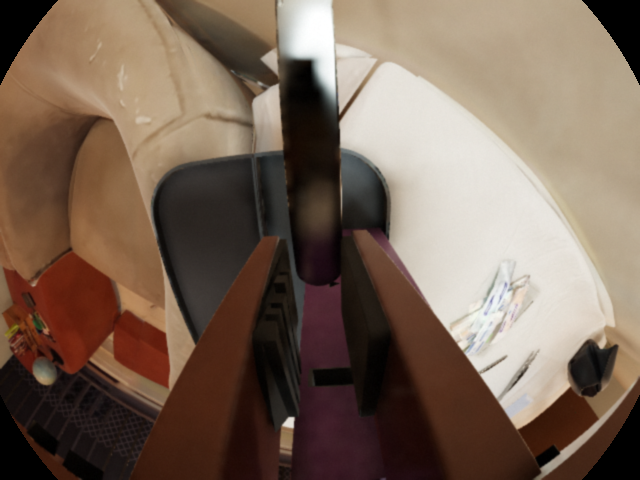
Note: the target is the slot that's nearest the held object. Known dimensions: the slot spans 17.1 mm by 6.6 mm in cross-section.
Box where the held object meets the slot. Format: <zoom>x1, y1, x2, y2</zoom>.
<zoom>120, 40, 510, 430</zoom>
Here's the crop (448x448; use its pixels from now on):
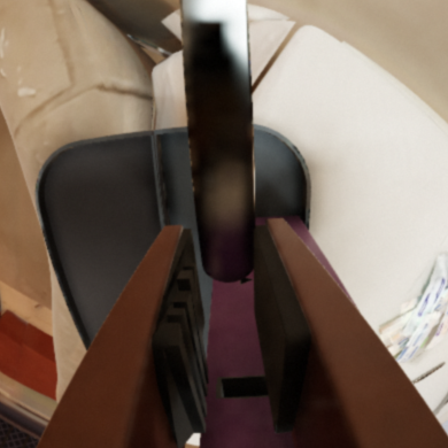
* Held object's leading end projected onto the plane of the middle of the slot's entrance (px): (234, 347)

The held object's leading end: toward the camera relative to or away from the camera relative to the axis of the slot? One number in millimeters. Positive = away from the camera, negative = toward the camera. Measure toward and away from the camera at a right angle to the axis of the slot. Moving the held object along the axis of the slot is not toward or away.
+15.0
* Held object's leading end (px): (229, 279)

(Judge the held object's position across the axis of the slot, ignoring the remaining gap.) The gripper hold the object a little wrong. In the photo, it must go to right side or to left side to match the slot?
Right side

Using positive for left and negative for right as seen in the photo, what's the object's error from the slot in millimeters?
+4.8 mm

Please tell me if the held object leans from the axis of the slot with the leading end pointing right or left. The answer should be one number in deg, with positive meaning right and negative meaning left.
-1

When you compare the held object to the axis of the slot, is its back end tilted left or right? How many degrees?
Right, 1°

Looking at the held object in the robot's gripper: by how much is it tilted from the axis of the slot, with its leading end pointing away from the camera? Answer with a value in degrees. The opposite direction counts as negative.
+12

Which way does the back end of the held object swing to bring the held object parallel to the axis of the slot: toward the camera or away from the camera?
Away
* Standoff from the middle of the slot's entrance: 24.7 mm
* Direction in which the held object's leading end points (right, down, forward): [0.04, 0.82, 0.56]
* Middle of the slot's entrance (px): (253, 386)
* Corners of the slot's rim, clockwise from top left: (221, 378), (284, 374), (288, 393), (220, 397)
